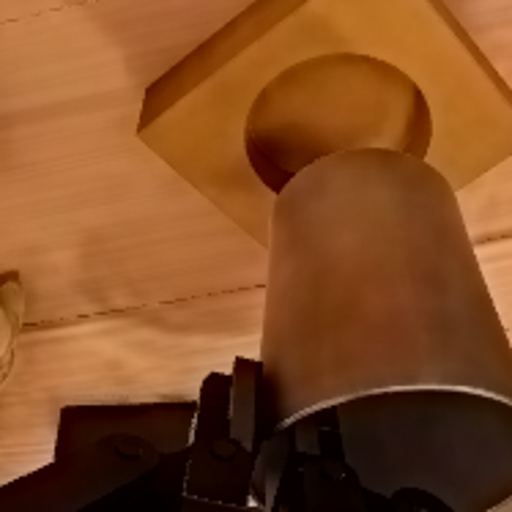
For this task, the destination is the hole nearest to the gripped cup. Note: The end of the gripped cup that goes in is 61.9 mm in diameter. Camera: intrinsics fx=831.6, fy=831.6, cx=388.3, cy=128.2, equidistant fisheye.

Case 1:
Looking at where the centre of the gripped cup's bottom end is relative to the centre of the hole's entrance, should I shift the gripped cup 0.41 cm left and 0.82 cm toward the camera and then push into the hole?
No. Swing the gripped cup's tail end 2 deg toward the camera, pivoting on its leading end. Then make that move, and push it straight in.
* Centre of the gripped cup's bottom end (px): (364, 219)
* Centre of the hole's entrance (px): (338, 136)
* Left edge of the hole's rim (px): (245, 150)
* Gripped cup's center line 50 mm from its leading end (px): (379, 338)
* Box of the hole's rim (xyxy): [244, 53, 431, 210]
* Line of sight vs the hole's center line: 34 deg
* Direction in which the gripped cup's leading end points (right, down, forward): [-0.11, -0.58, 0.81]
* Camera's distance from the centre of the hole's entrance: 29.2 cm
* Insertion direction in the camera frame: [-0.13, -0.55, 0.83]
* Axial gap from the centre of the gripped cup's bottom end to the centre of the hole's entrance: 3.69 cm
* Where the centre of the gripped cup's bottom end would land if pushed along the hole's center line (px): (353, 153)
